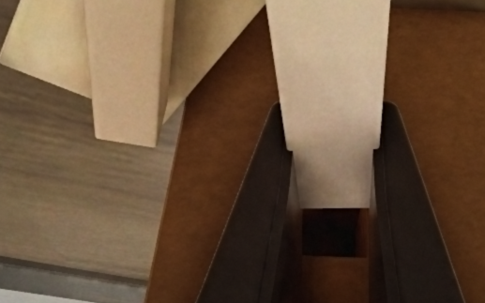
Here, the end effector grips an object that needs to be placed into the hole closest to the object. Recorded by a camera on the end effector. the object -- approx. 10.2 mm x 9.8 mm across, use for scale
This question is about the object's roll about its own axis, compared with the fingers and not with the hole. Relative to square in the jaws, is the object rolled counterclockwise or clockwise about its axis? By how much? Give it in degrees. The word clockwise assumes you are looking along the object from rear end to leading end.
counterclockwise, 1 degree

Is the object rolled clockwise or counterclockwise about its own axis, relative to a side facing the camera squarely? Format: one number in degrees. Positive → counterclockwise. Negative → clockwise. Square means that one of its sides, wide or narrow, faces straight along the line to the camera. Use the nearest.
-1

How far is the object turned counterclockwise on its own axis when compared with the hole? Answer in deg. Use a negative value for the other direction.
1

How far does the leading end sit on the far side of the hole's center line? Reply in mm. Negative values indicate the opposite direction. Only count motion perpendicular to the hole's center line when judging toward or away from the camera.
-1.7

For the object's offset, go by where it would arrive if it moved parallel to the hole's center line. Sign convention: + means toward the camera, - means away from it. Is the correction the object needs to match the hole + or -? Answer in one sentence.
The correction is -.

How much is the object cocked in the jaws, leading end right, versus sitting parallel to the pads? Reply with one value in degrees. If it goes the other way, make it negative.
0
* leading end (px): (334,176)
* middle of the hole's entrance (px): (322,216)
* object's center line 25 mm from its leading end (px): (330,40)
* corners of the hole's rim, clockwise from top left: (281,177), (366,181), (368,258), (275,254)
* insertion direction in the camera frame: [-0.02, 0.60, 0.80]
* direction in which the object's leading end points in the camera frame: [0.07, 0.61, 0.79]
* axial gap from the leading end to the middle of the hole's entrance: 14.6 mm
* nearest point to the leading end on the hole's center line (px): (328,165)
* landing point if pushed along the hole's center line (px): (327,227)
